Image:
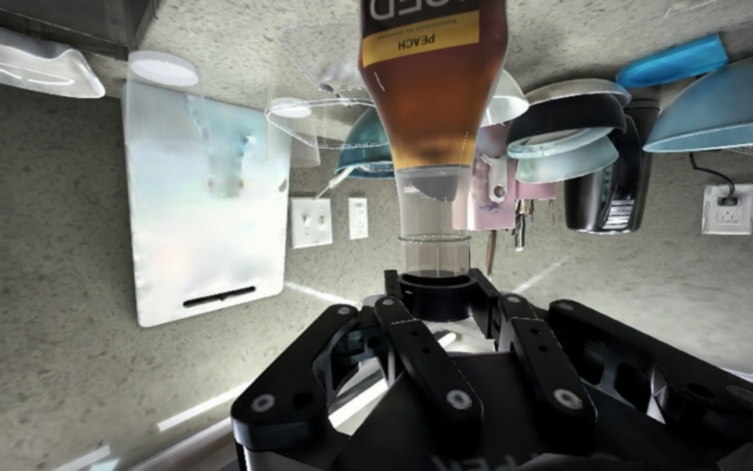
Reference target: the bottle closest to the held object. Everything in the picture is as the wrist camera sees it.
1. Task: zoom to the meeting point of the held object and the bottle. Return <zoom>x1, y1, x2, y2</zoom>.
<zoom>370, 210, 490, 330</zoom>
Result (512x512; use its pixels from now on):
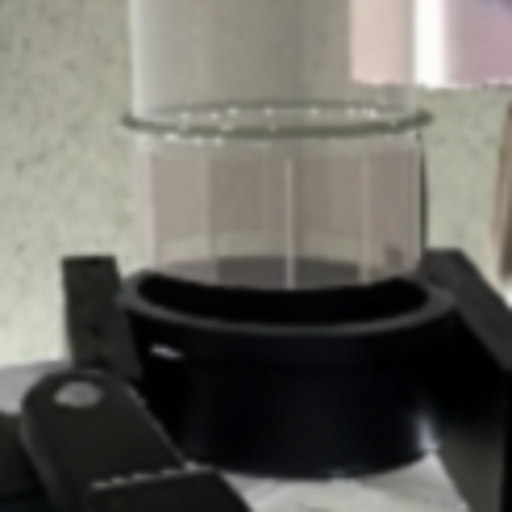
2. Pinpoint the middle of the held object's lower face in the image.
(279, 288)
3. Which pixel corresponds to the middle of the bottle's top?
(276, 255)
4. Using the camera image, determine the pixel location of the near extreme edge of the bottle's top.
(276, 288)
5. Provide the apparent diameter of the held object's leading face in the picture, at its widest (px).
340
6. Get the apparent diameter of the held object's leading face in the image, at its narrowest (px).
80
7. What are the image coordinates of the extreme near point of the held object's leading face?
(280, 334)
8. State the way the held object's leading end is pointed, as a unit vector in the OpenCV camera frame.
[-0.02, -1.00, -0.09]
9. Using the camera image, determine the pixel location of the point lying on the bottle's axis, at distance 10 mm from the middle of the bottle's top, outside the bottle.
(276, 332)
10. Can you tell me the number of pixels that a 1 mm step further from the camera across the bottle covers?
1.7
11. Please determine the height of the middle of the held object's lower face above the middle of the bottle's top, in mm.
3
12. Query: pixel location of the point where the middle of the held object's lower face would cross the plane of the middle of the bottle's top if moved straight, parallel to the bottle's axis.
(279, 263)
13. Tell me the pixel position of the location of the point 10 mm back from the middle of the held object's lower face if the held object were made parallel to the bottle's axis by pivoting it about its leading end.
(280, 367)
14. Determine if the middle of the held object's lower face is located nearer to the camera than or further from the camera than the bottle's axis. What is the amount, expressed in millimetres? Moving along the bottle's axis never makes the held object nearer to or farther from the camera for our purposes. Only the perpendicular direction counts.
Hard to tell from this view: probably between 11 mm nearer and 0 mm. A closer look or another angle would help.
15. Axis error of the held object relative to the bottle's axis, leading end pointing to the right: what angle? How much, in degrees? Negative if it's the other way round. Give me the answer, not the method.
0
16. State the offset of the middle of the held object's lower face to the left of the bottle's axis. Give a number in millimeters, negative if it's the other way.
0
